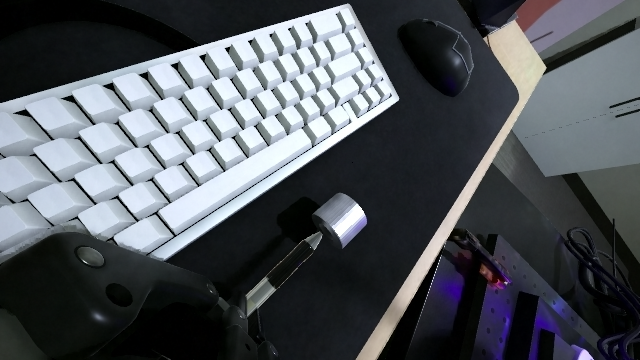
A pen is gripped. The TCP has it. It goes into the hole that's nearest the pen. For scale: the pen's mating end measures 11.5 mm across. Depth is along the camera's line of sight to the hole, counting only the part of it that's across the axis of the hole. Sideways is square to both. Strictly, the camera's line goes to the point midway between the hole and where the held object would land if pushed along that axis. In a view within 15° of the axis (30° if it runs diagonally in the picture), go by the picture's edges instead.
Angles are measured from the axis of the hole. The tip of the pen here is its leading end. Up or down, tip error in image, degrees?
Up 2°
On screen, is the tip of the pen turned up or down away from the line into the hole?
up
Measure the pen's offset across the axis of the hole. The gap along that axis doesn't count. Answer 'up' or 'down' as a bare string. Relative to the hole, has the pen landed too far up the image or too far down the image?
up
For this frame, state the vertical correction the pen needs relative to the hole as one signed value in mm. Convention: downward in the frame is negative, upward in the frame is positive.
-1.8 mm
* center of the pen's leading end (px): (322, 231)
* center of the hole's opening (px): (326, 231)
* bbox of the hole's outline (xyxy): [319, 223, 333, 239]
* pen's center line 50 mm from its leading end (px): (267, 285)
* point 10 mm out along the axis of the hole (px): (316, 240)
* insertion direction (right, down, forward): [0.73, -0.56, 0.39]
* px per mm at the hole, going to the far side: 0.3
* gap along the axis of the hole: 0.21 cm
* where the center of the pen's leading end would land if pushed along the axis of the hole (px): (324, 229)
